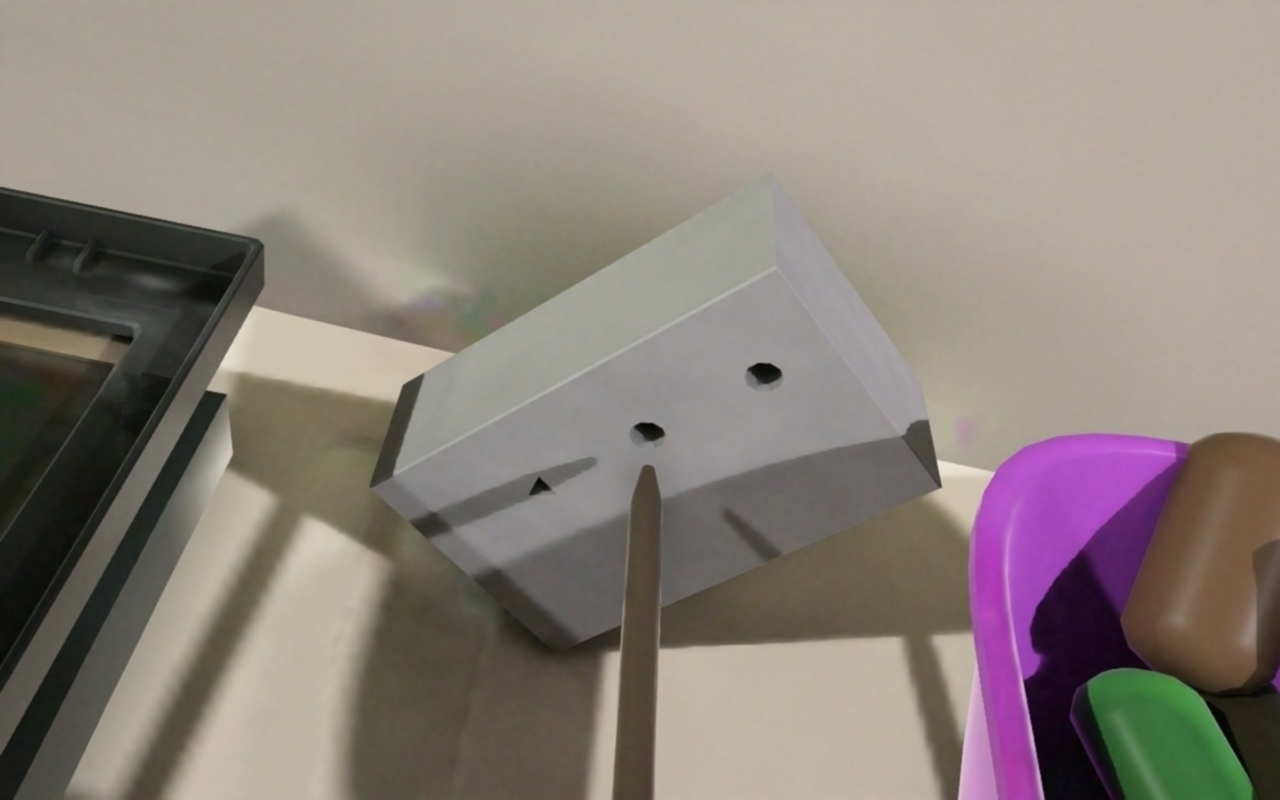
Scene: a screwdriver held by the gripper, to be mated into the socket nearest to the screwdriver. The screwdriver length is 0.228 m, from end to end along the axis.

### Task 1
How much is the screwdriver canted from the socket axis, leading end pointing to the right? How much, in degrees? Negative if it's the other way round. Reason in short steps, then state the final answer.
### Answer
Leading end at [647, 470]
50 mm back along its center line: [638, 701]
If it were straight, that would be at [629, 718]
The difference has a component of 7.5 px to the right
At about 7.36 px/mm, that's 7.5 / 7.36 = 1.0 mm
Its back end leans asin(1.0 / 50) = 1° that way, so its leading end points to the left
Answer: -1
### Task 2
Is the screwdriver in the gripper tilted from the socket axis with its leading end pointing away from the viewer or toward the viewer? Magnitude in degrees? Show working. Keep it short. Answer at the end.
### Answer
Leading end at [647, 470]
50 mm back along its center line: [638, 701]
If it were straight, that would be at [629, 718]
The difference has a component of 16.2 px toward the viewer
At about 4.47 px/mm, that's 16.2 / 4.47 = 3.6 mm
Its back end leans asin(3.6 / 50) = 4° that way, so its leading end points away from the viewer
Answer: Away, 4 deg
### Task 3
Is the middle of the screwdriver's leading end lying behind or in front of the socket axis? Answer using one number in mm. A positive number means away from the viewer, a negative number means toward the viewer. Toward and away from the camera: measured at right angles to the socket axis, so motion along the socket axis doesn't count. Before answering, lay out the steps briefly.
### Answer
Leading end at [647, 470], socket at [647, 435]
Gap along the axis ≈ 9.0 mm
Pushed straight in, it lands at [650, 435]
Its miss has a component of 0.7 px toward the viewer
Scale that way ≈ 4.31 px/mm
Offset = 0.7 / 4.31 = 0.2 mm
Answer: -0.2
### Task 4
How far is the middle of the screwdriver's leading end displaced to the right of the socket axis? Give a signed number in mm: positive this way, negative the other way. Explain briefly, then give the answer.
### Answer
Leading end at [647, 470], socket at [647, 435]
Gap along the axis ≈ 9.0 mm
Pushed straight in, it lands at [650, 435]
Its miss has a component of 3.0 px to the right
Scale that way ≈ 5.72 px/mm
Offset = 3.0 / 5.72 = 0.5 mm
Answer: +0.5
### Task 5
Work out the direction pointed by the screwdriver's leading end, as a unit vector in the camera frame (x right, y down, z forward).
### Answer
[0.03, -0.58, 0.82]
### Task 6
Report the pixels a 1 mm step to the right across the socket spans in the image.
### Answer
5.7
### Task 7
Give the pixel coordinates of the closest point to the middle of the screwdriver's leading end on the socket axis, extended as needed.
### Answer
[644, 470]
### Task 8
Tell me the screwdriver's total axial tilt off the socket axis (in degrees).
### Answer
4 deg
